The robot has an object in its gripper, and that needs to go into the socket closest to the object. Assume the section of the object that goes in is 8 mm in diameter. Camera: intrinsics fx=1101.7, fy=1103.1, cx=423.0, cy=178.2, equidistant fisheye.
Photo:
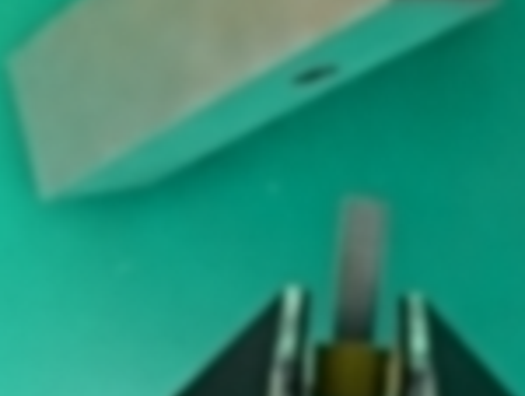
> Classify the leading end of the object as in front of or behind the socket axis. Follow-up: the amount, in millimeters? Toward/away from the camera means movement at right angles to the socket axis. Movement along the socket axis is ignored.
Unclear from this view: somewhere between 9.0 mm in front and 4.0 mm behind. A closer look or another angle would help.
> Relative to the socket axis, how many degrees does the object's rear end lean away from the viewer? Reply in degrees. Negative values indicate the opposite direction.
-6
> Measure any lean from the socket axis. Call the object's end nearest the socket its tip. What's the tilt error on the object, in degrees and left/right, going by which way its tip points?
22° right
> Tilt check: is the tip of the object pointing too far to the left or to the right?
right
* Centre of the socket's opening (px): (314, 75)
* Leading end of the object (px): (365, 202)
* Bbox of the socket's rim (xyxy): [288, 65, 340, 85]
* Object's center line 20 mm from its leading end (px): (355, 309)
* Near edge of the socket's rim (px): (312, 69)
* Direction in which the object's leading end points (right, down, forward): [0.08, -0.98, 0.21]
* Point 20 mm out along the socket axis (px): (344, 174)
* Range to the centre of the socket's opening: 21.3 cm
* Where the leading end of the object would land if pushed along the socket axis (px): (323, 66)
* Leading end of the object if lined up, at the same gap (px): (354, 208)
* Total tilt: 23°
